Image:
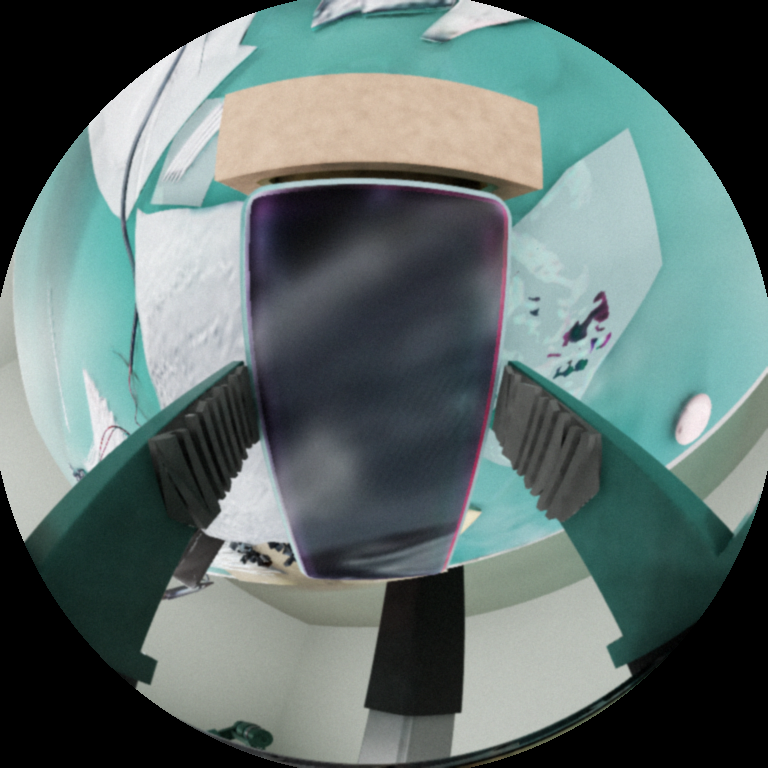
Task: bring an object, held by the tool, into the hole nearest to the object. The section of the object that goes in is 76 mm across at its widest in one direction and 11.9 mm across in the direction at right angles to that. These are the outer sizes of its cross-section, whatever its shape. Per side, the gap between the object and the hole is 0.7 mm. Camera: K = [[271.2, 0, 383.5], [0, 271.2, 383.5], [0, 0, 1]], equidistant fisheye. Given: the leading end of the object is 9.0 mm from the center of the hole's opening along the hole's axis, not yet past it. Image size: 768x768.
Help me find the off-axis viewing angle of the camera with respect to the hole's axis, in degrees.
72°
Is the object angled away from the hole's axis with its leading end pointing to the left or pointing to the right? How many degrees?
0°
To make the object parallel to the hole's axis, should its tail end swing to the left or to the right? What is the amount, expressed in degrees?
0°
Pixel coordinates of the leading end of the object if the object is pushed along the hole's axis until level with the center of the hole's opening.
x=380, y=155
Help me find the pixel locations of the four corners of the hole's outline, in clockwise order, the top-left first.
x=265, y=178, x=491, y=184, x=477, y=191, x=277, y=187
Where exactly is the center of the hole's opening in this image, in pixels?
x=379, y=176
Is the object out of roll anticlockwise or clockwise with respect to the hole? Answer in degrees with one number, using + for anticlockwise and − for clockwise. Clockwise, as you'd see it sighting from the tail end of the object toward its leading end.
-1
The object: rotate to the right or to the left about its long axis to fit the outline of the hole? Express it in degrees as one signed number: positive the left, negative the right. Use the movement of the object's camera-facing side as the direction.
1
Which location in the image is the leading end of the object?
x=379, y=182
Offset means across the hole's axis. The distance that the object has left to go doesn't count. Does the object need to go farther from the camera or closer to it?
Farther from the camera, by 21.3 mm.
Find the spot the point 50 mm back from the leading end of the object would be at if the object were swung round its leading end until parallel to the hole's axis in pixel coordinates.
x=377, y=351
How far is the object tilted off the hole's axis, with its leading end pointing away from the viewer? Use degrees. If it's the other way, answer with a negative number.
5
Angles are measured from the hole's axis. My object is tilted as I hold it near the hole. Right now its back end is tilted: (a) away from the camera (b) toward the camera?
b
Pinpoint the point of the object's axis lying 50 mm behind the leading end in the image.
x=376, y=356
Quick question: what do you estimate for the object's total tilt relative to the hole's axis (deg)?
5°
